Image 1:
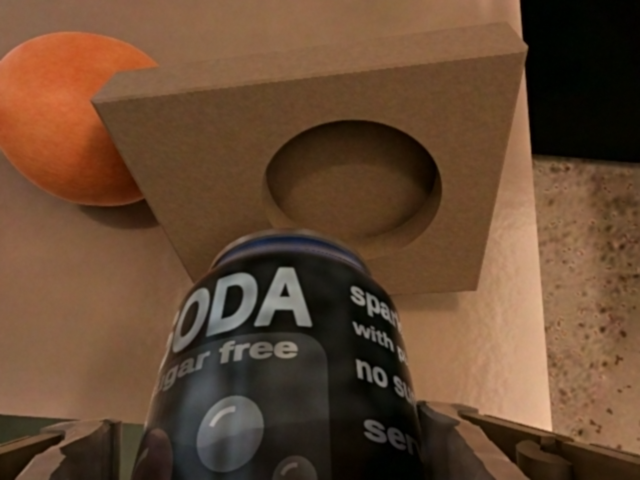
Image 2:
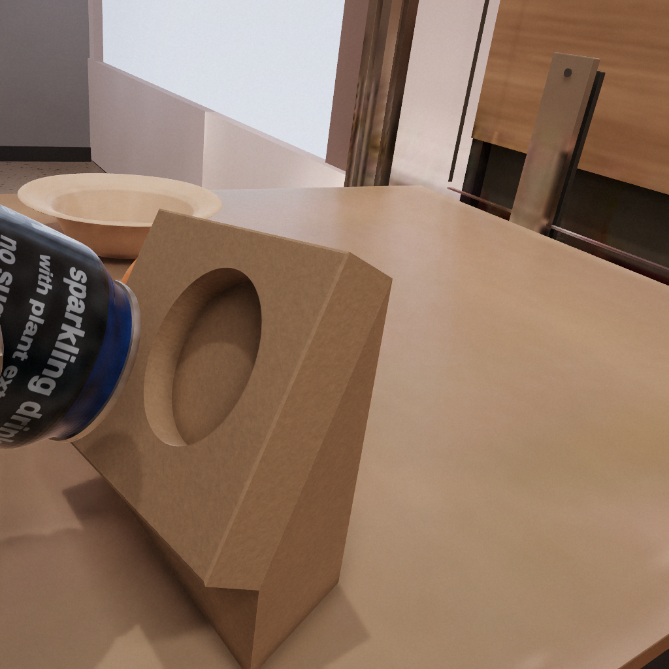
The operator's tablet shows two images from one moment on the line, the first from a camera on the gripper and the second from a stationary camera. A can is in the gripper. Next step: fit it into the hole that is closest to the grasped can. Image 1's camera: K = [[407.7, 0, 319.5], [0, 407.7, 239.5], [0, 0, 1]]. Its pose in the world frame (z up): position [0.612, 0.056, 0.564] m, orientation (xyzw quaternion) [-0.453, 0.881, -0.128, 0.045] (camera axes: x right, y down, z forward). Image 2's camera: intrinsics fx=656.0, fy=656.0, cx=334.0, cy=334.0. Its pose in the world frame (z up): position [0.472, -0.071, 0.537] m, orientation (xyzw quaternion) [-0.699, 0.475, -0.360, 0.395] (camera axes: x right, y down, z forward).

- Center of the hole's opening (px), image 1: [350, 201]
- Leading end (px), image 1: [291, 288]
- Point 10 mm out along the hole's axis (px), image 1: [350, 221]
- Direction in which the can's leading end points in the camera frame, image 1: [-0.02, -0.68, 0.74]
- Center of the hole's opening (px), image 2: [198, 354]
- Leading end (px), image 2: [88, 360]
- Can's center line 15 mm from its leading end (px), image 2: [45, 345]
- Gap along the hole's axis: 23.6 mm
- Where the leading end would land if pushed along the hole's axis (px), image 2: [150, 379]
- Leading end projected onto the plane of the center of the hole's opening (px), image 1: [297, 238]

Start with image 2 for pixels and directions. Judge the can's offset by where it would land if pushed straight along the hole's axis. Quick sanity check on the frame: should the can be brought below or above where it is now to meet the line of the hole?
Above

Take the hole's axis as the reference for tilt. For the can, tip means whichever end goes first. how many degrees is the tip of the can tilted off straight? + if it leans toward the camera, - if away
-4°

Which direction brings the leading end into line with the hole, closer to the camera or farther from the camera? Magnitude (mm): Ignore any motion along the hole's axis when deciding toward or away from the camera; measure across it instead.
22.8 mm closer

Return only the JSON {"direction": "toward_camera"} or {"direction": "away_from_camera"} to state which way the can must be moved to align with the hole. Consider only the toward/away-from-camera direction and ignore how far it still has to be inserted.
{"direction": "toward_camera"}

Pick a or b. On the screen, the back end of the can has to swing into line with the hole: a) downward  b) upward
a

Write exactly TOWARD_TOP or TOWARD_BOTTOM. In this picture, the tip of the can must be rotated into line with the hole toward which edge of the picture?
TOWARD_TOP

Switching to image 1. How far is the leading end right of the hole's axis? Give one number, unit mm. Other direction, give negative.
-18.0

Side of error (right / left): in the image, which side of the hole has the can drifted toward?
Left
